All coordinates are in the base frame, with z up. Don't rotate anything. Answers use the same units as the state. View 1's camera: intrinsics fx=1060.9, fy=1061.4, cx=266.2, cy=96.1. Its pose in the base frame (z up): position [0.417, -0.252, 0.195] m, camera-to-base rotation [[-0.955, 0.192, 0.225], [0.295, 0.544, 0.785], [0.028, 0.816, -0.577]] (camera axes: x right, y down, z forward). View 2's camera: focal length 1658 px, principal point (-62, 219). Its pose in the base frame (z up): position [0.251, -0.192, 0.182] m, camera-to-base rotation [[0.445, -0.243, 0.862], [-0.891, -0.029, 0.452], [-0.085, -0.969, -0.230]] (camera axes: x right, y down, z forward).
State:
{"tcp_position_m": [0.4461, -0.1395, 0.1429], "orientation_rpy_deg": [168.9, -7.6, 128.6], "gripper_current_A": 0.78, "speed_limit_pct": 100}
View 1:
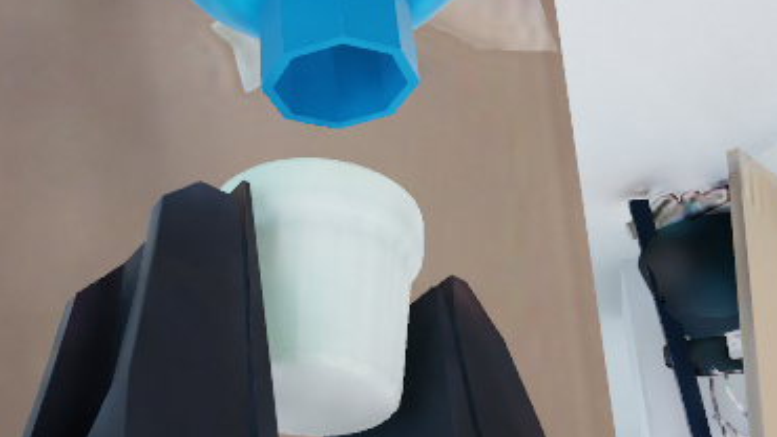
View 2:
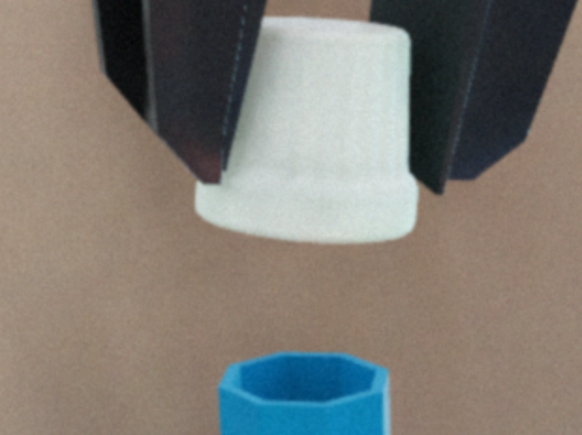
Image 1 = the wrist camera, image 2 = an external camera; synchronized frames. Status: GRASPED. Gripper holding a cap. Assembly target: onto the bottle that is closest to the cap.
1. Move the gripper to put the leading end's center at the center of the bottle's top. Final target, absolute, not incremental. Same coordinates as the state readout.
[0.4415, -0.1401, 0.1246]
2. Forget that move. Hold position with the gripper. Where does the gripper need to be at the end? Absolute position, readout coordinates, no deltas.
[0.4461, -0.1395, 0.1429]
